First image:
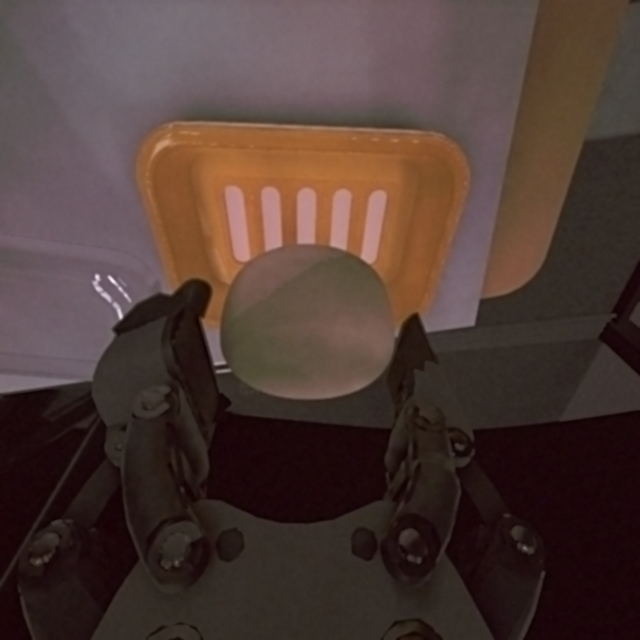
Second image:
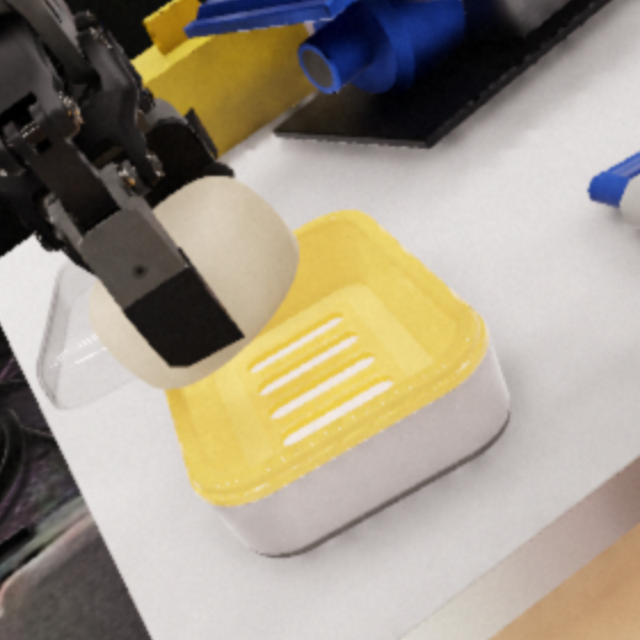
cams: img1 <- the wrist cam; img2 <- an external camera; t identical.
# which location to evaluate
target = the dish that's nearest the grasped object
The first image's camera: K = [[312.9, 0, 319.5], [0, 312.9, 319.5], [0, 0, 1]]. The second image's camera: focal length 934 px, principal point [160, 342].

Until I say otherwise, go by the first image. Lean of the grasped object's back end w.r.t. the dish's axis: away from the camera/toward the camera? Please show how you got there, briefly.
Leading end at [308, 301]
30 mm back along its center line: [307, 361]
If it were straight, that would be at [309, 350]
The difference has a component of 12.7 px away from the camera
At about 1.92 px/mm, that's 12.7 / 1.92 = 6.6 mm
Its back end leans asin(6.6 / 30) = 13° that way, so its leading end points toward the camera
Final answer: away
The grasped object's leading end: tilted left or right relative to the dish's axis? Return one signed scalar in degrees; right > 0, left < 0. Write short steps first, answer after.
Leading end at [308, 301]
30 mm back along its center line: [307, 361]
If it were straight, that would be at [309, 350]
The difference has a component of 1.8 px left
At about 2.73 px/mm, that's 1.8 / 2.73 = 0.7 mm
Its back end leans asin(0.7 / 30) = 1° that way, so its leading end points right
Final answer: +1
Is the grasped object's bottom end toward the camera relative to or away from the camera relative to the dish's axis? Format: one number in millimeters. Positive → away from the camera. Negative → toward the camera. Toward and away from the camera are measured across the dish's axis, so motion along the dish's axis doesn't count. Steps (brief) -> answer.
The first image: leading end at [308, 301], dish at [306, 252]
The second image: leading end at [223, 312], dish at [286, 325]
Let g be the gap along the axis, d the offset away from the first image's camera, and s the offset to the right in the first image
s ≈ 0.9 mm
In the first image it looks 20.5 mm out along the axis: 0.45 g + 0.89 d - 0.01 s = 20.5
In the second image it looks 13.8 mm out along the axis: 0.88 g - 0.01 d - 0.47 s = 13.8
Solving: g = 16.3 mm, d = 14.8 mm
Final answer: +14.8
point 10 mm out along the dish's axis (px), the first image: [306, 263]
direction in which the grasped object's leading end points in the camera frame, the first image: [-0.01, -0.79, 0.62]
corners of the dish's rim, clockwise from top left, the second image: [156, 318], [340, 206], [476, 336], [210, 490]
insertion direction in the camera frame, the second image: [0.51, 0.75, 0.42]
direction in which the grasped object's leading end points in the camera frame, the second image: [0.69, 0.62, 0.37]
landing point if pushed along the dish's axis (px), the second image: [247, 350]
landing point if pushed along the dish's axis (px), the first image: [308, 281]
